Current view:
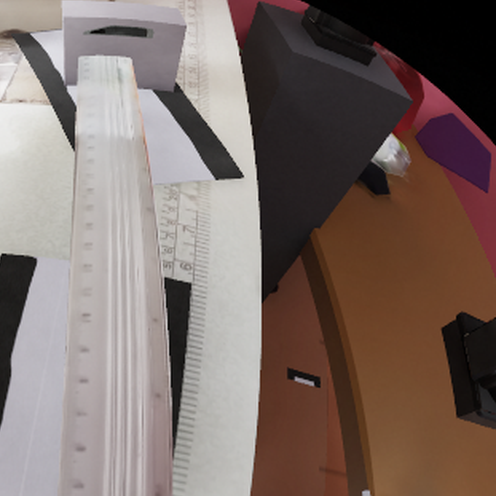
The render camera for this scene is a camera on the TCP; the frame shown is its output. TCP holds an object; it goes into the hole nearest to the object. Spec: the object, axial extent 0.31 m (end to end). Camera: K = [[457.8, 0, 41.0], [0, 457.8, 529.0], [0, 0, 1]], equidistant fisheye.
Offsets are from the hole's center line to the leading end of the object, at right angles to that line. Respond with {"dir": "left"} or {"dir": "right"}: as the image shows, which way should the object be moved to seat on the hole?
{"dir": "right"}

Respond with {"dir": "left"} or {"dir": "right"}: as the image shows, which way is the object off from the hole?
{"dir": "left"}

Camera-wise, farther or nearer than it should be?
Farther

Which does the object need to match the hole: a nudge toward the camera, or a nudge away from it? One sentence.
It needs a nudge toward the camera.

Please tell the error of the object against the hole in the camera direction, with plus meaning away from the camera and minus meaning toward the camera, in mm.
+3.1 mm

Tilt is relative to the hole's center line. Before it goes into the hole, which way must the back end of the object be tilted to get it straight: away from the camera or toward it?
The back end must be tilted 7° away from the camera.

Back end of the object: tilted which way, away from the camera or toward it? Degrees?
Toward the camera, 7°

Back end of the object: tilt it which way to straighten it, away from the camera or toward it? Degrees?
Away from the camera, 7°
